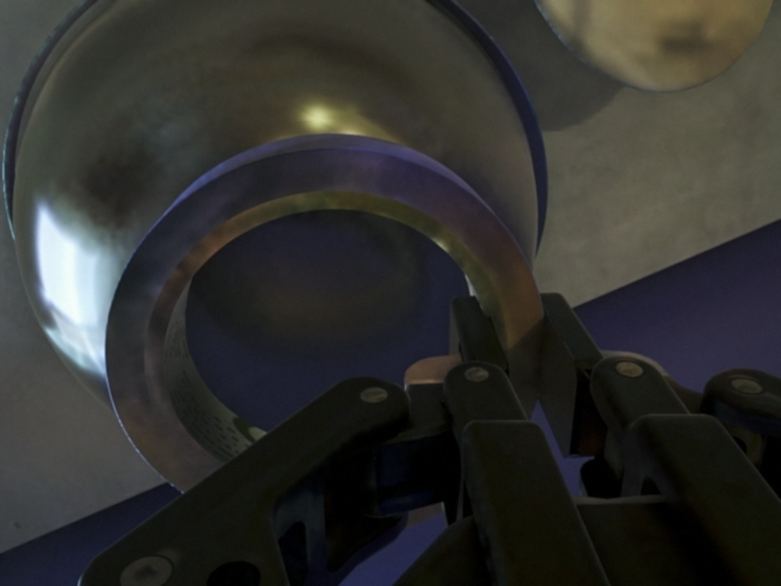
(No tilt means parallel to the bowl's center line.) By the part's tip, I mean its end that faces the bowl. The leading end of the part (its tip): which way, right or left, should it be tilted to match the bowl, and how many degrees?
Left, 5°
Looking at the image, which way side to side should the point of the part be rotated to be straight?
Left
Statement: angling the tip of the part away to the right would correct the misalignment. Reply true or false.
false
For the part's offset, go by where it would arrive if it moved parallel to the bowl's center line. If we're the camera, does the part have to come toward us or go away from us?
away from us
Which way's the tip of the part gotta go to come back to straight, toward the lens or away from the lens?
Toward
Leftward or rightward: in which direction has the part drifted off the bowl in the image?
Rightward
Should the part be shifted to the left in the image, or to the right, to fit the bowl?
It should be shifted to the left.
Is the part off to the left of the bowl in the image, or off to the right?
It's off to the right.
